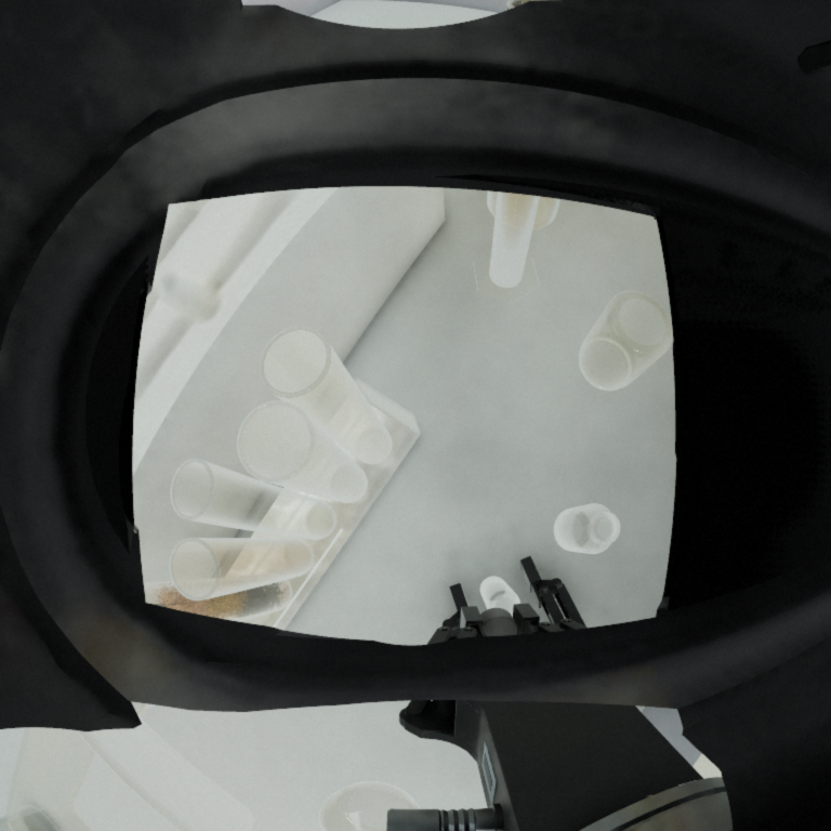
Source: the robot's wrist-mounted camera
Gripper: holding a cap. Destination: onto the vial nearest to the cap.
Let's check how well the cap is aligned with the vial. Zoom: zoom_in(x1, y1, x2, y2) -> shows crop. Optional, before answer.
zoom_in(430, 560, 540, 670)
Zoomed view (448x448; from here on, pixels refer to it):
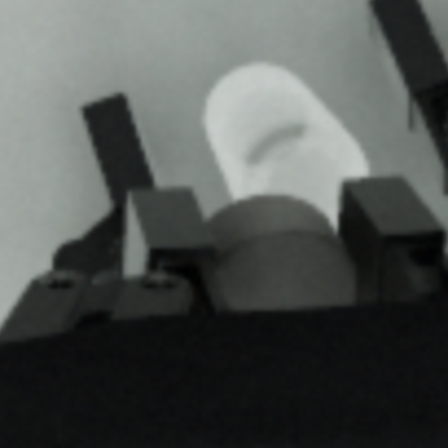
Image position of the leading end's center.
(260, 263)
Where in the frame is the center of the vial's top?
(311, 200)
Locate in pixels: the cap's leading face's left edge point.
(179, 270)
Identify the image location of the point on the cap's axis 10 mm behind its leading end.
(275, 298)
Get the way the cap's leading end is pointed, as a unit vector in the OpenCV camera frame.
[-0.01, 0.05, 1.00]
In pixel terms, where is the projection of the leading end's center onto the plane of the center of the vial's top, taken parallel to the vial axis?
(242, 219)
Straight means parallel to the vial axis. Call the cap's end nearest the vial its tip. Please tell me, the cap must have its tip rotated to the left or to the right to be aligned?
To the right.
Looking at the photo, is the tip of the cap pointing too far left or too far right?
It's pointing too far left.
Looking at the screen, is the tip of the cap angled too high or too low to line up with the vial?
Too high
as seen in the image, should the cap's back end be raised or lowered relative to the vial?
it should be raised.
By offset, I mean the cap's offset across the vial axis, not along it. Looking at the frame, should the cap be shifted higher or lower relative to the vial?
Higher
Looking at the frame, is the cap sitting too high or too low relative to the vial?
Too low
